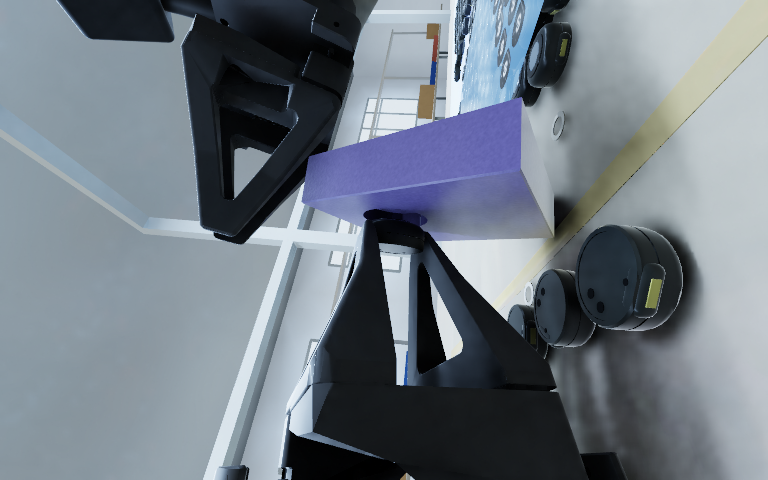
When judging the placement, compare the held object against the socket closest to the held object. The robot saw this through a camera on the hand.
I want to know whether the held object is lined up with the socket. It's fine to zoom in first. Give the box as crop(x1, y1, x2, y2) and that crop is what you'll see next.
crop(340, 170, 450, 280)
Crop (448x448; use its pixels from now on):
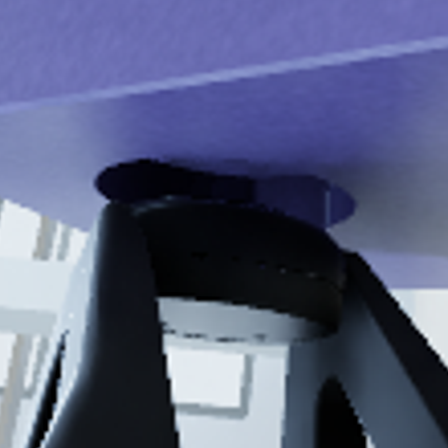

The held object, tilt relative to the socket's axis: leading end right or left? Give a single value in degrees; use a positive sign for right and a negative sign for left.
1

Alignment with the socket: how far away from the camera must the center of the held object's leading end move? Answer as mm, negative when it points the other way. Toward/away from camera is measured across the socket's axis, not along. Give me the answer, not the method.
-0.3
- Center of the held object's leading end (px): (222, 217)
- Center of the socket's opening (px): (225, 198)
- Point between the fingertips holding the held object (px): (216, 256)
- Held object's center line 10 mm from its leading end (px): (213, 301)
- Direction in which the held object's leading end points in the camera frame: [0.12, -0.98, 0.18]
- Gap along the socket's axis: 2.3 mm
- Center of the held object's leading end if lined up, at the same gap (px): (224, 217)
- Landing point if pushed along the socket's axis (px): (224, 199)
